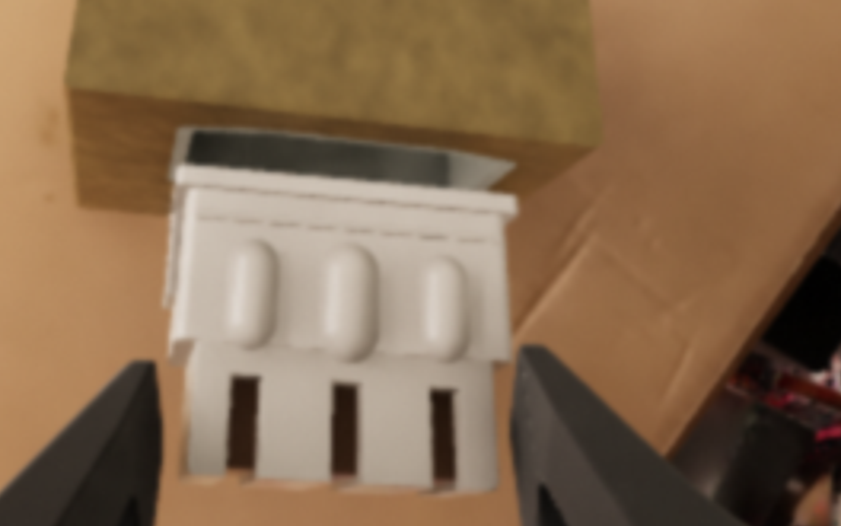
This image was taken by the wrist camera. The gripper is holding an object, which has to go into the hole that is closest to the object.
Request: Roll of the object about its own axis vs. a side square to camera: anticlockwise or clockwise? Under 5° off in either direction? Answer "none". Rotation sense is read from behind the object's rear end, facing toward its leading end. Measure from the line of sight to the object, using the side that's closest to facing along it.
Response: clockwise

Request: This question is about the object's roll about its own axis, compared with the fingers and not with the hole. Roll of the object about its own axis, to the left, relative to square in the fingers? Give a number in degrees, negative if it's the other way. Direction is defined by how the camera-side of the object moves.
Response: -12

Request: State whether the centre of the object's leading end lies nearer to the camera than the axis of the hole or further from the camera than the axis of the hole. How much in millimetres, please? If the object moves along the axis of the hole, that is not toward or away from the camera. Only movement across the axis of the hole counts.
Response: nearer, 12 mm

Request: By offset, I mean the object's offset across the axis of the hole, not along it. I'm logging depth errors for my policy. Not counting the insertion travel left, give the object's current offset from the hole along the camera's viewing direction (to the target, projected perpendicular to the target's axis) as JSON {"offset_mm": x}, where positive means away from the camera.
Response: {"offset_mm": -12}

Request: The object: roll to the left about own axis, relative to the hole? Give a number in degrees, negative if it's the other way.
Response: 1

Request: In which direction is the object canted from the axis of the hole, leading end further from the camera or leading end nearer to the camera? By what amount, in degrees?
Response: further, 2°

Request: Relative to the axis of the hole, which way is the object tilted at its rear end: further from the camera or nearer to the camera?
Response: nearer
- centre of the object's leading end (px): (335, 205)
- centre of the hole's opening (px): (333, 172)
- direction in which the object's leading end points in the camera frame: [0.04, -0.89, 0.45]
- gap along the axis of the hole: 9 mm
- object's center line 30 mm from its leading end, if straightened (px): (328, 446)
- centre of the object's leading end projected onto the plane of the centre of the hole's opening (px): (336, 144)
